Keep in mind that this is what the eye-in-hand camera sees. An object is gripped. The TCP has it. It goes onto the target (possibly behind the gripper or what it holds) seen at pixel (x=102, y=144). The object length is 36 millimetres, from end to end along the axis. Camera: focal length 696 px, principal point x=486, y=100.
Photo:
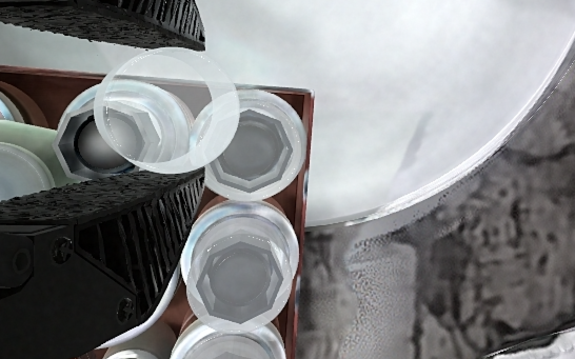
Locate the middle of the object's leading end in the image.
x=155, y=108

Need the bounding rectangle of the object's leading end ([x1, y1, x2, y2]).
[94, 54, 212, 162]

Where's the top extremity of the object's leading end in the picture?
x=156, y=54

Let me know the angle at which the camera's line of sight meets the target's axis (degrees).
10°

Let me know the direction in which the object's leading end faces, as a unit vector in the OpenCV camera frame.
[-0.54, 0.00, 0.84]

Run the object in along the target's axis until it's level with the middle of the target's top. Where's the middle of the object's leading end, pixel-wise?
x=160, y=108

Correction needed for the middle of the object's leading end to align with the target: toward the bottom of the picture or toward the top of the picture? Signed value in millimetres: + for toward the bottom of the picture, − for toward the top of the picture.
11

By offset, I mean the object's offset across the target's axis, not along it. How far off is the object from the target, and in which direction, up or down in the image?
11 mm up

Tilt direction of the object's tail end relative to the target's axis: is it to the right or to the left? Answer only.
Right

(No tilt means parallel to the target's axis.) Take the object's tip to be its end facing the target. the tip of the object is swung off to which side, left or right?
left

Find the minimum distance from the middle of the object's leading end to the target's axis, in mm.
19 mm
